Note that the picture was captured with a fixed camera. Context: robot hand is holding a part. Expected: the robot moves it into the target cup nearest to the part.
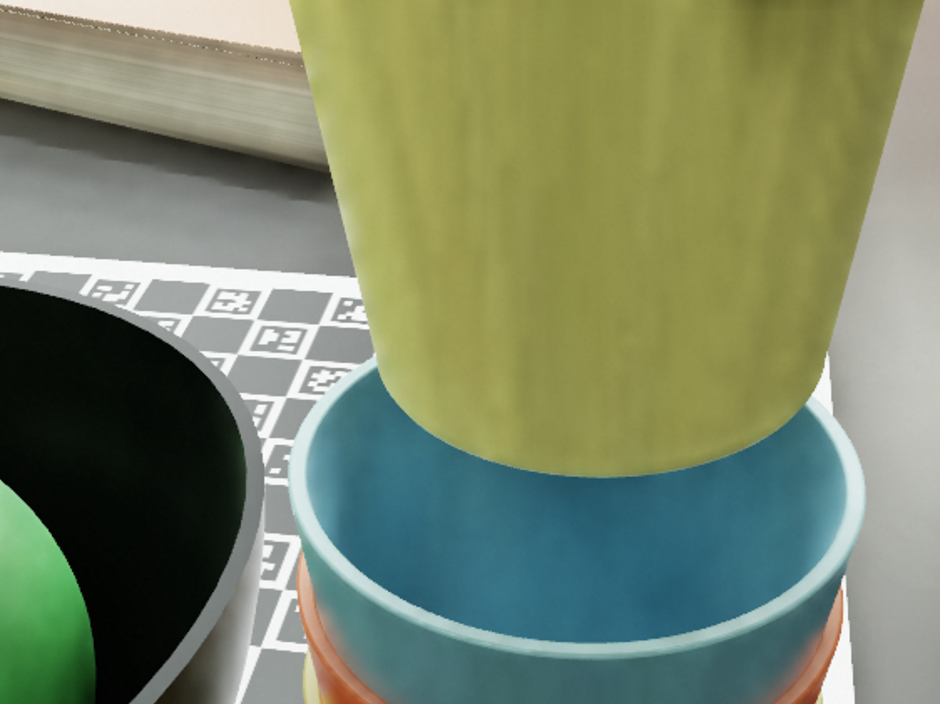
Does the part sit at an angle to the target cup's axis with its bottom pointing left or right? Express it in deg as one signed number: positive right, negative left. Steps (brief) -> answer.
Bottom at (596, 352)
30 mm back along its center line: (598, 142)
If it were straight, that would be at (608, 141)
The difference has a component of 9.2 px left
At about 8.35 px/mm, that's 9.2 / 8.35 = 1.1 mm
Its top leans asin(1.1 / 30) = 2° that way, so its bottom points right
Answer: 2

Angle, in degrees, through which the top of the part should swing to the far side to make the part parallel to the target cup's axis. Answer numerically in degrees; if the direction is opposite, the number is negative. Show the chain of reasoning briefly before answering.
Bottom at (596, 352)
30 mm back along its center line: (598, 142)
If it were straight, that would be at (608, 141)
The difference has a component of 1.4 px to the near side
At about 3.45 px/mm, that's 1.4 / 3.45 = 0.4 mm
Its top leans asin(0.4 / 30) = 1° that way, so its bottom points to the far side
Answer: 1

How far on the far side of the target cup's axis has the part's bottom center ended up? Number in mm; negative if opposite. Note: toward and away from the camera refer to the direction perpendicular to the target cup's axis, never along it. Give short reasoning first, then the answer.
Bottom at (596, 352), target cup at (571, 457)
Gap along the axis ≈ 16.1 mm
Pushed straight in, it lands at (591, 450)
Its miss has a component of 8.0 px to the far side
Scale that way ≈ 4.27 px/mm
Offset = 8.0 / 4.27 = 1.9 mm
Answer: 1.9

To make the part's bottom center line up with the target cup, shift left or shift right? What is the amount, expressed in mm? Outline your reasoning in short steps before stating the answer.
Bottom at (596, 352), target cup at (571, 457)
Gap along the axis ≈ 16.1 mm
Pushed straight in, it lands at (591, 450)
Its miss has a component of 19.1 px right
Scale that way ≈ 7.33 px/mm
Offset = 19.1 / 7.33 = 2.6 mm
Answer: 2.6 mm left
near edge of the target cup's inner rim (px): (561, 642)
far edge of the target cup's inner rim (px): (579, 320)
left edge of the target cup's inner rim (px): (308, 443)
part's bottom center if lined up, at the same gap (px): (576, 358)
